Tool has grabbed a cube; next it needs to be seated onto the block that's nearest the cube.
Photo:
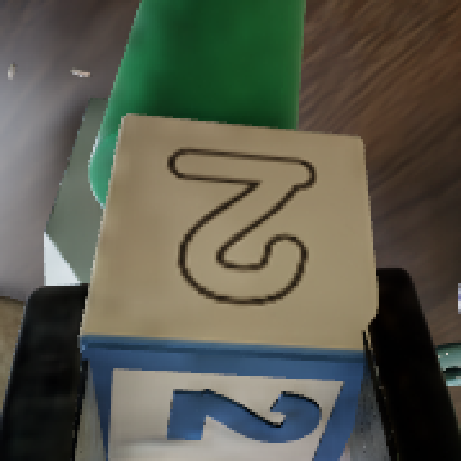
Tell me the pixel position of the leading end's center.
[232, 197]
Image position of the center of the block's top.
[189, 192]
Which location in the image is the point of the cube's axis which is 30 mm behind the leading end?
[220, 415]
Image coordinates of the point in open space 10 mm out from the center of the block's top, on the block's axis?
[178, 252]
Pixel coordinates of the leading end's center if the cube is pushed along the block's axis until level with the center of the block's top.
[233, 184]
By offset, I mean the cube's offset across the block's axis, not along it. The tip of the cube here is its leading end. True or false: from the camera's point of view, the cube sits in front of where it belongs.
True
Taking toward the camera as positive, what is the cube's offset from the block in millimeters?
3.2 mm
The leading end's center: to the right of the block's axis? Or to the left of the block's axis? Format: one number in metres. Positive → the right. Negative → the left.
+0.0059
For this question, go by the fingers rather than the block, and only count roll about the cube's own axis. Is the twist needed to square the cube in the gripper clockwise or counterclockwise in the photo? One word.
counterclockwise
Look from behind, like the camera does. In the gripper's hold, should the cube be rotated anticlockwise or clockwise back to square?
It should be rotated anticlockwise by 6 degrees.
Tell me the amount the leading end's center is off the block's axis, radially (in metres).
0.0067 m
